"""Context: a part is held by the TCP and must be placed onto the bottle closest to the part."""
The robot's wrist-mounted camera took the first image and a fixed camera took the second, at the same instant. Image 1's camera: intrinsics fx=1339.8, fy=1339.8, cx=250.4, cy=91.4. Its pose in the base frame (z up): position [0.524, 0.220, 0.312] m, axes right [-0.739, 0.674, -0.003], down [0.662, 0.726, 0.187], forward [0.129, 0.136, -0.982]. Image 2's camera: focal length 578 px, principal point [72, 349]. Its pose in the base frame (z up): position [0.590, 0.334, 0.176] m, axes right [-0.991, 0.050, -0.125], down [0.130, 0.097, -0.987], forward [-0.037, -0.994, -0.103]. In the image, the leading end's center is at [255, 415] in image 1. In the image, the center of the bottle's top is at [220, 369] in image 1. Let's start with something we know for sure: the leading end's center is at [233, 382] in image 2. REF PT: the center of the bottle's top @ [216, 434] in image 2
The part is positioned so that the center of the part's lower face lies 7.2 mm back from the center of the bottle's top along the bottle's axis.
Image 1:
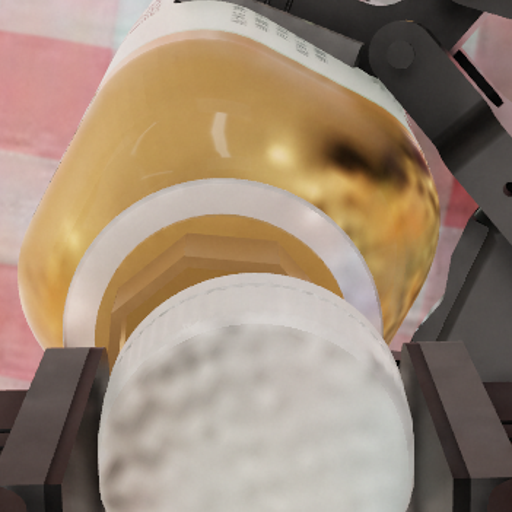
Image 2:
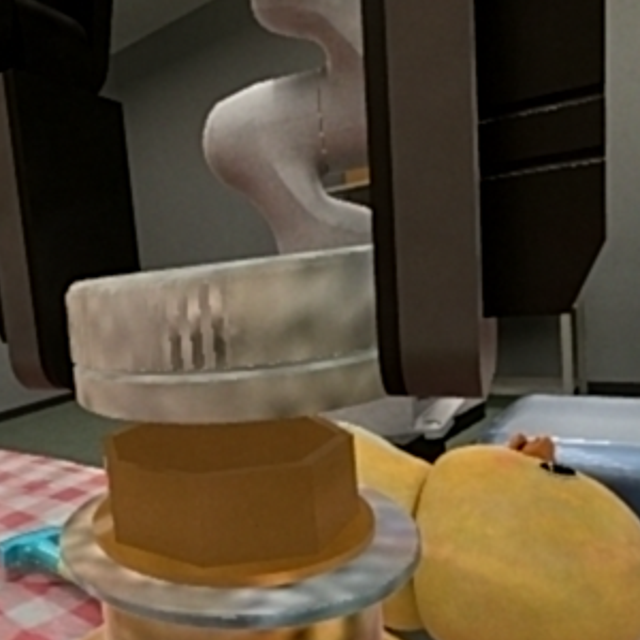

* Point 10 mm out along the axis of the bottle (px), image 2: [208, 354]

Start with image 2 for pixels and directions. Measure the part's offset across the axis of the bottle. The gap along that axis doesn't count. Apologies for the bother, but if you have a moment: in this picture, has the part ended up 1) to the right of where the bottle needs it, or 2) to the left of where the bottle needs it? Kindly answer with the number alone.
1

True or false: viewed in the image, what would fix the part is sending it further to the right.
False
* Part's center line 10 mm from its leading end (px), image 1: [256, 454]
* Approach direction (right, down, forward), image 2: [0.13, 0.99, 0.10]
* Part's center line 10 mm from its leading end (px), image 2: [225, 294]
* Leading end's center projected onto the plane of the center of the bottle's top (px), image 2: [239, 443]
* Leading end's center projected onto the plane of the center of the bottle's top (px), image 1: [255, 391]
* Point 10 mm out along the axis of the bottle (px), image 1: [218, 402]

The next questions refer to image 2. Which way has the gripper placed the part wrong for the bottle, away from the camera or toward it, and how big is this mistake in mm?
Toward the camera, 4.5 mm.
